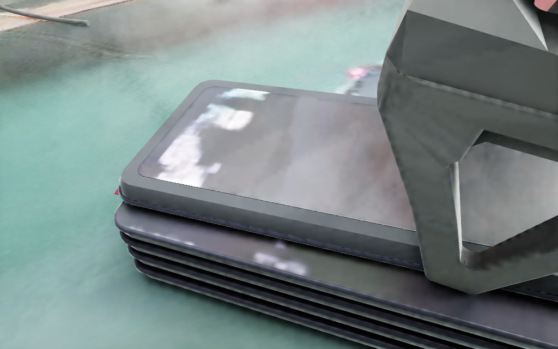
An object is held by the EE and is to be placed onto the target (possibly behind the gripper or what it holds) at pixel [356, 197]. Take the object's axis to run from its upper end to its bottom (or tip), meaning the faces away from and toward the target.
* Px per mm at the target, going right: 2.9

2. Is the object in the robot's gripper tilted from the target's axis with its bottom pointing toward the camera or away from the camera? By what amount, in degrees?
Away, 1°
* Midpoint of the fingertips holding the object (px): (456, 185)

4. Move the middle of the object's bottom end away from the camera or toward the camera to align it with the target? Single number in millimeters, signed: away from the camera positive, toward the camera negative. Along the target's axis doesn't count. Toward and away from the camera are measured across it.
-11.2

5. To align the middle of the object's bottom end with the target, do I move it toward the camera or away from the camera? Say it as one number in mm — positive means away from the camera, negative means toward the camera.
-11.2
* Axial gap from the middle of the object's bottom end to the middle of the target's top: 2.7 mm
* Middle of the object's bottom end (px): (356, 170)
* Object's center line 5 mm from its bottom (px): (356, 160)
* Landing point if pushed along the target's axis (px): (356, 175)
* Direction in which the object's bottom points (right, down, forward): [0.10, 0.73, 0.68]

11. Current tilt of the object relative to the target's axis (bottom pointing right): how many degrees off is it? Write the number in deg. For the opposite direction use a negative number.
0

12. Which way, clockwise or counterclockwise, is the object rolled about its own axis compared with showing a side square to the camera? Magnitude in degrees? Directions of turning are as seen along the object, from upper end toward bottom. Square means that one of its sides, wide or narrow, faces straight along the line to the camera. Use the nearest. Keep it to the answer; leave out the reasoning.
Clockwise, 13°
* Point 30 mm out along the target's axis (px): (357, 128)
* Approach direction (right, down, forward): [0.10, 0.74, 0.66]

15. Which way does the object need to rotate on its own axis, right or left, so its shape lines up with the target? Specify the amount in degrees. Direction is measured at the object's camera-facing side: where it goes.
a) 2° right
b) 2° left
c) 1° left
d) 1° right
b

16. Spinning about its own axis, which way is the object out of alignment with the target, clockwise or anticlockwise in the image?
It's out anticlockwise.
